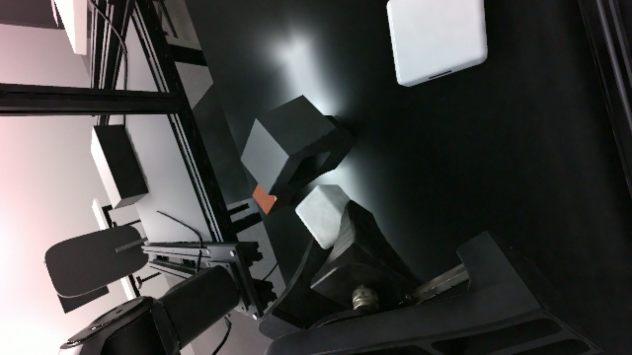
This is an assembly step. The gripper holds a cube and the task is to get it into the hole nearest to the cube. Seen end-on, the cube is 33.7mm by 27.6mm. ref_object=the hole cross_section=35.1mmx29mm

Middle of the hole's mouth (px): (310, 167)
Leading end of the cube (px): (316, 195)
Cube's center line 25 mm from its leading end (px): (338, 222)
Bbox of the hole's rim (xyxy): [286, 150, 332, 185]
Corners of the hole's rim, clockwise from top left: (303, 158), (332, 150), (315, 174), (286, 185)
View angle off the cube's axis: 73 degrees
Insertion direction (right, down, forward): [-0.63, -0.72, 0.28]
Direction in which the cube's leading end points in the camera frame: [-0.60, -0.72, 0.35]
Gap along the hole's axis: 20 mm
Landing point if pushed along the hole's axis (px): (299, 176)
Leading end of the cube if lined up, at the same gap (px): (327, 186)
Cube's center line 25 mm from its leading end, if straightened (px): (338, 221)
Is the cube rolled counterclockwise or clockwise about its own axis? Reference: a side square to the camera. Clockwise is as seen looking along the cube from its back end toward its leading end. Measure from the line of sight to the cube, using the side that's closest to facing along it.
Counterclockwise
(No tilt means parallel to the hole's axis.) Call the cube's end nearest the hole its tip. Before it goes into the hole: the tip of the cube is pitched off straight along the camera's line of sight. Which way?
Away from the lens
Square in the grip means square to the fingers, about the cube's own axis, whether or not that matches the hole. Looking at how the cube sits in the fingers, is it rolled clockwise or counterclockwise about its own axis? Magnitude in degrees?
Clockwise, 9 degrees
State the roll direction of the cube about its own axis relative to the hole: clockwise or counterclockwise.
Clockwise
